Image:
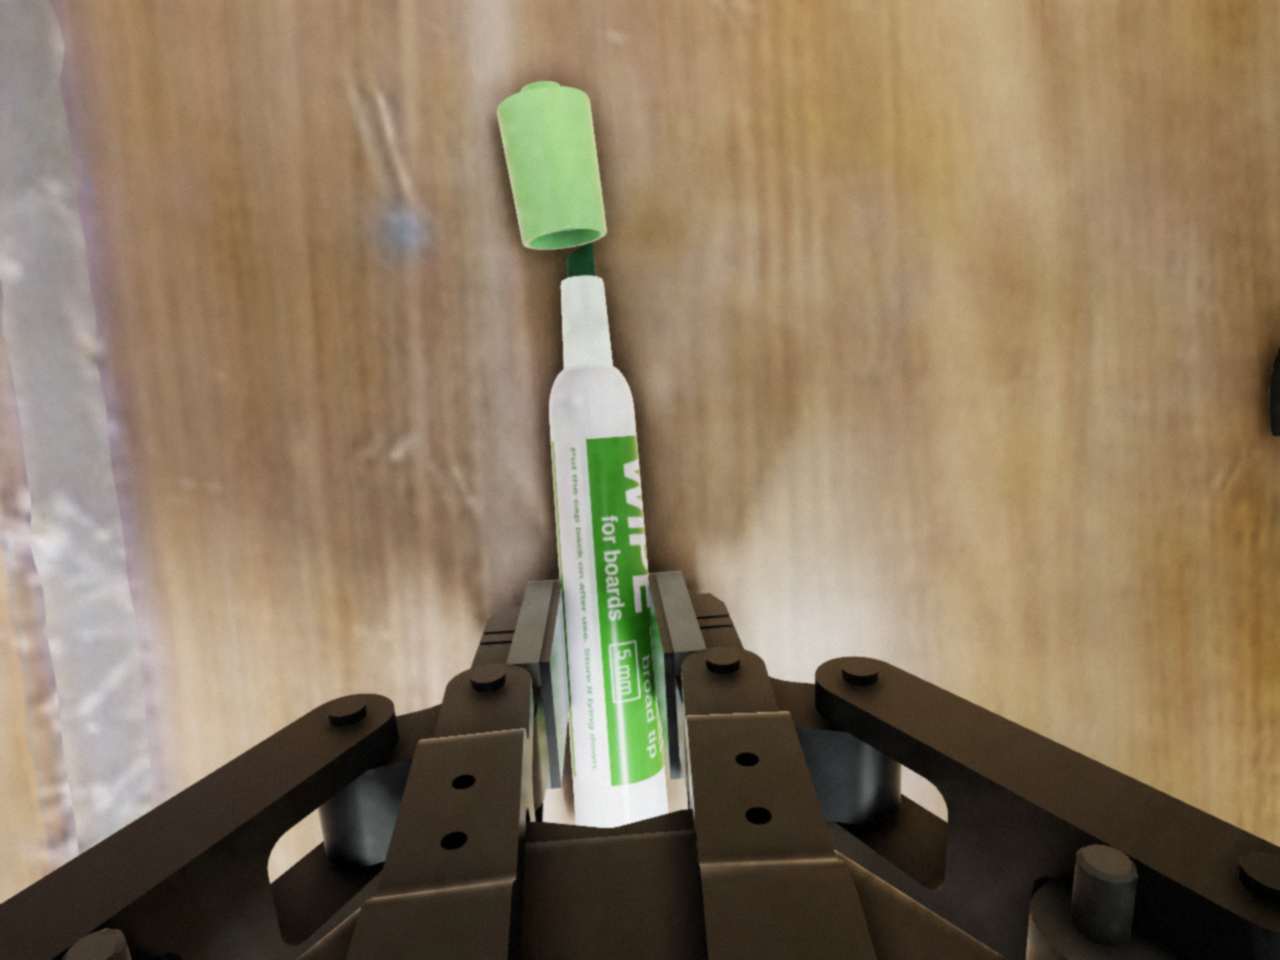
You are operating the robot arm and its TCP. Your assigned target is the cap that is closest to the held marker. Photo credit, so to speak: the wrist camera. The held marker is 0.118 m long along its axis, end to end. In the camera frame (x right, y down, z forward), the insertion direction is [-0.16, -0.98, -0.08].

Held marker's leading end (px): (584, 243)
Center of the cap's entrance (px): (565, 239)
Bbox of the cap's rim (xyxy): [528, 228, 600, 248]
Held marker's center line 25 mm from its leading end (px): (593, 377)
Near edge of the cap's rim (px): (563, 230)
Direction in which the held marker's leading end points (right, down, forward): [-0.07, -1.00, -0.06]

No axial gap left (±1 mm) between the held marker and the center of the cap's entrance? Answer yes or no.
Yes
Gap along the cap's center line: 1 mm
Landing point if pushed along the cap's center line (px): (583, 238)

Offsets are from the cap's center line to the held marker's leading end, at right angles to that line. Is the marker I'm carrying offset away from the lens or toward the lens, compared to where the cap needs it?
It's offset away from the lens.

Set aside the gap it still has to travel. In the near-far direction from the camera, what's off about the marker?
It's too far from the camera.

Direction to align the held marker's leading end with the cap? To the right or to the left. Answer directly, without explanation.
Left

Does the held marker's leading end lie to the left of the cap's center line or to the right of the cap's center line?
Right

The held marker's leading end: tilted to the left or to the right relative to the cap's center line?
Right

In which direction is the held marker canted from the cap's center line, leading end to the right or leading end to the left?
Right

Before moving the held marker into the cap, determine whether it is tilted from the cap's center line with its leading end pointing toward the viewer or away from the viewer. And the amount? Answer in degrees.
1 deg away

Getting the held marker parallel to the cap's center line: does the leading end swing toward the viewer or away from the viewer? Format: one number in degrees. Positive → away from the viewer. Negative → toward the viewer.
-1
